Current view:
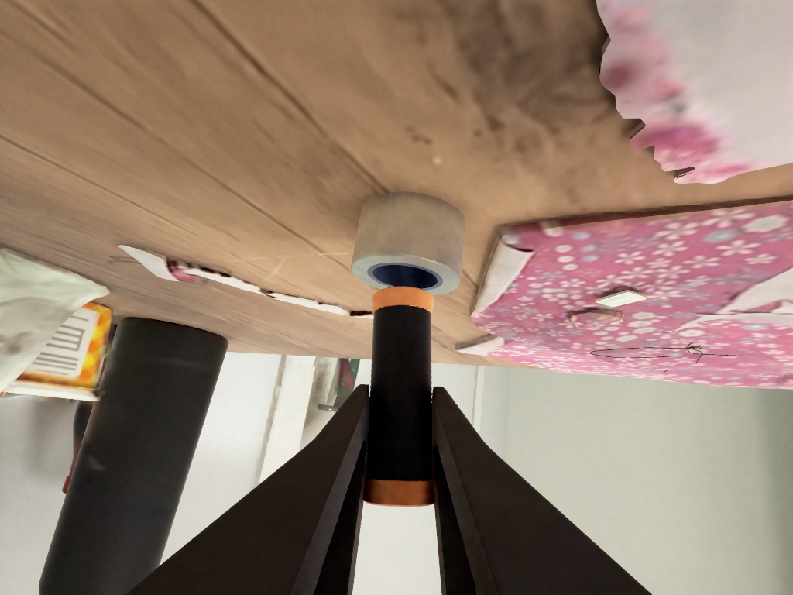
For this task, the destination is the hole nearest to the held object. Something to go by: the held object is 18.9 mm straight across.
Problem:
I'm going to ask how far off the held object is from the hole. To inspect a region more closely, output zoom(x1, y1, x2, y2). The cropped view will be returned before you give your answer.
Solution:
zoom(250, 260, 560, 570)
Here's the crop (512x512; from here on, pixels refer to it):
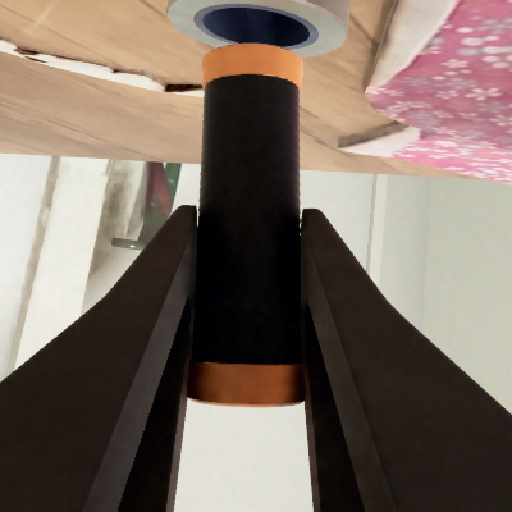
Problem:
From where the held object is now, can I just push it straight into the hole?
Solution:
Not yet. Tilt the held object's back end 7° to the left and 4° further from the camera, pivoting on its leading end. Then slide it straight in.
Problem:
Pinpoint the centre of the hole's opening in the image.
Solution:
(255, 28)
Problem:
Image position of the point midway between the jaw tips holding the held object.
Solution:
(249, 234)
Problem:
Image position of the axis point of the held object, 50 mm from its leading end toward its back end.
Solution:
(246, 351)
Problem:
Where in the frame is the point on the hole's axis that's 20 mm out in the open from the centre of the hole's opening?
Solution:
(241, 131)
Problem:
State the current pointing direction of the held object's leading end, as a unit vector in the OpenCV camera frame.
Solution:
[0.02, -0.94, 0.35]
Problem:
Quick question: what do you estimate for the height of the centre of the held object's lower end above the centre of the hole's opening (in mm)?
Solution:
7 mm
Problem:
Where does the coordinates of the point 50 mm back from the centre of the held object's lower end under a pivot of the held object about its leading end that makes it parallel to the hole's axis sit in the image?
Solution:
(211, 346)
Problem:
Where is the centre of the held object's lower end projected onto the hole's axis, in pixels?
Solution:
(251, 61)
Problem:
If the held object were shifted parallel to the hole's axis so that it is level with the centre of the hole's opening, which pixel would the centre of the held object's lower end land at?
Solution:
(256, 28)
